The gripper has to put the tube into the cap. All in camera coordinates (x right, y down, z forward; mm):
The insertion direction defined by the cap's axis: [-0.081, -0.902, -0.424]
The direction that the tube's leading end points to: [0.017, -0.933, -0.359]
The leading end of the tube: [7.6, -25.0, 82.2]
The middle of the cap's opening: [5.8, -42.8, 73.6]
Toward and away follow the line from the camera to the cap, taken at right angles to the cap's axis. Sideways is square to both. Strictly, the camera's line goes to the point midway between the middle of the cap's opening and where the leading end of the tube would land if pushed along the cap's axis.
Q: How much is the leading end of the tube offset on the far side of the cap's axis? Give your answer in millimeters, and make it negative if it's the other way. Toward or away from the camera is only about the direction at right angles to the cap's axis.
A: 0
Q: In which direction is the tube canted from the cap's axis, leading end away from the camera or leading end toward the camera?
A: away
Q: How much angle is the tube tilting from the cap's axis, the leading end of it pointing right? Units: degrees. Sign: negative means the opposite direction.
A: +5
